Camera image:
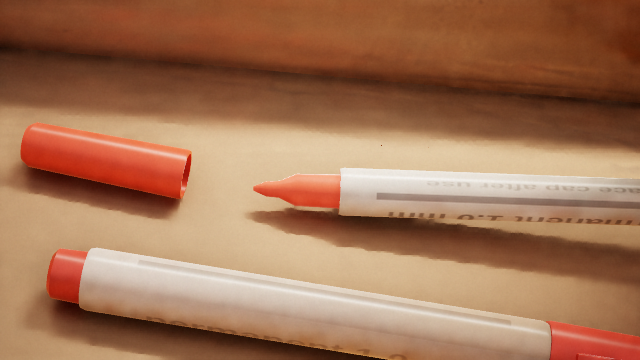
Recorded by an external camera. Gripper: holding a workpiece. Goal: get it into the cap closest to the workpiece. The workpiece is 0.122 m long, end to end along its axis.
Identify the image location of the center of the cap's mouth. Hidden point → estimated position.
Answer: [186, 174]
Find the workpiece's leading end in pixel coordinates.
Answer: [253, 188]
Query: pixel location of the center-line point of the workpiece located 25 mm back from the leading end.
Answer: [359, 192]
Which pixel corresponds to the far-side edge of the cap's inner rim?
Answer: [188, 175]
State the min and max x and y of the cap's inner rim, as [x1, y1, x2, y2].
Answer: [180, 153, 191, 195]
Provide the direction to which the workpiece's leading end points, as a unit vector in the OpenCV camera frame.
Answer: [-1.00, -0.04, -0.05]
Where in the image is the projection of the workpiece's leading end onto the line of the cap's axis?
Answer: [253, 188]
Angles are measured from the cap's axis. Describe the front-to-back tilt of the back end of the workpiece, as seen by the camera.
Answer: Leaning away from the camera
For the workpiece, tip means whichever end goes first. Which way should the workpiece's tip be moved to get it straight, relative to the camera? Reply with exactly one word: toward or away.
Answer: away
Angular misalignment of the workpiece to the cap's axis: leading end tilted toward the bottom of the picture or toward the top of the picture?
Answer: Down
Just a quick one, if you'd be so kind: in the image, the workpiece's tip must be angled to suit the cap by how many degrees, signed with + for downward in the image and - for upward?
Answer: -9°
